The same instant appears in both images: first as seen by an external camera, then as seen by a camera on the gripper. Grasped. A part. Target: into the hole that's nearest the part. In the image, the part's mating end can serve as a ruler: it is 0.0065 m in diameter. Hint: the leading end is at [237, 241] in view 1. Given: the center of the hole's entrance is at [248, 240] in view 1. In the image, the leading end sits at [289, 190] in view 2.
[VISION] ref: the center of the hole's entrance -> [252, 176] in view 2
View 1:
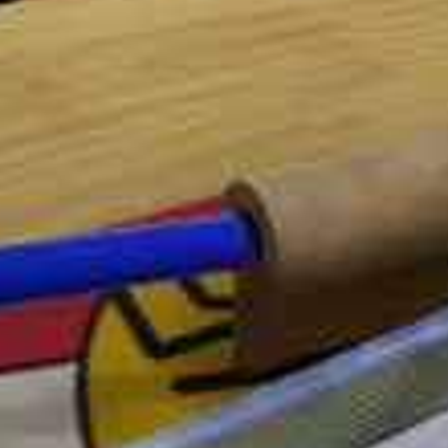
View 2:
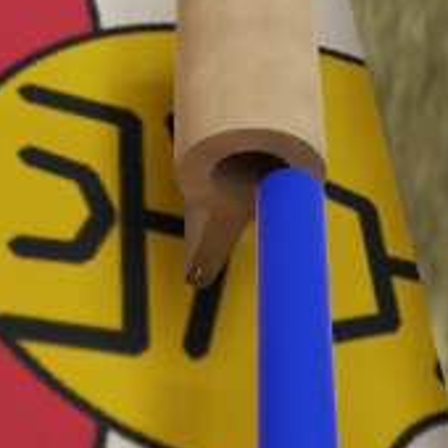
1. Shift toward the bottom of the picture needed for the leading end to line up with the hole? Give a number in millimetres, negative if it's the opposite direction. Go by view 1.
0.3
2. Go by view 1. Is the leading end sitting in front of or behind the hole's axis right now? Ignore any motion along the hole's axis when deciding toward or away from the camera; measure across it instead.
in front
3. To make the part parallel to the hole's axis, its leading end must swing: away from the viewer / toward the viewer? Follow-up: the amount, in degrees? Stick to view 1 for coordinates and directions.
toward, 1°
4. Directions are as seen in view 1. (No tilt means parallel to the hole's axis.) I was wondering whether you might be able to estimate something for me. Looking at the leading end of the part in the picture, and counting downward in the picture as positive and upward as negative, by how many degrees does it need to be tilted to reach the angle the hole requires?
-5°
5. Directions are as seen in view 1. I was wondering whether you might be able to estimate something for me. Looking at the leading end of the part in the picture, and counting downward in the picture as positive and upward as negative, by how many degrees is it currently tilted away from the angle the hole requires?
+5°
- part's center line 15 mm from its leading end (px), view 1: [117, 259]
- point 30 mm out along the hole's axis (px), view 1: [11, 302]
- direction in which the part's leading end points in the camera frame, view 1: [0.90, -0.14, 0.42]
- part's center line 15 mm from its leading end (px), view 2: [293, 317]
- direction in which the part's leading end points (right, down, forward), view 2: [-0.08, -0.78, 0.62]
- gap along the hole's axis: 3.3 mm
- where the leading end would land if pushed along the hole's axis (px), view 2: [288, 163]
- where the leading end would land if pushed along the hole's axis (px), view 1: [262, 234]
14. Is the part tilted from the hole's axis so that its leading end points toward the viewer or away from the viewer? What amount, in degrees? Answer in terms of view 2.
away, 5°
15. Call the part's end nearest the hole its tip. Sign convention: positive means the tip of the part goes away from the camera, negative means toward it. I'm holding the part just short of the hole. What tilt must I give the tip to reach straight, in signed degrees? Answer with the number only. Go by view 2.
-5
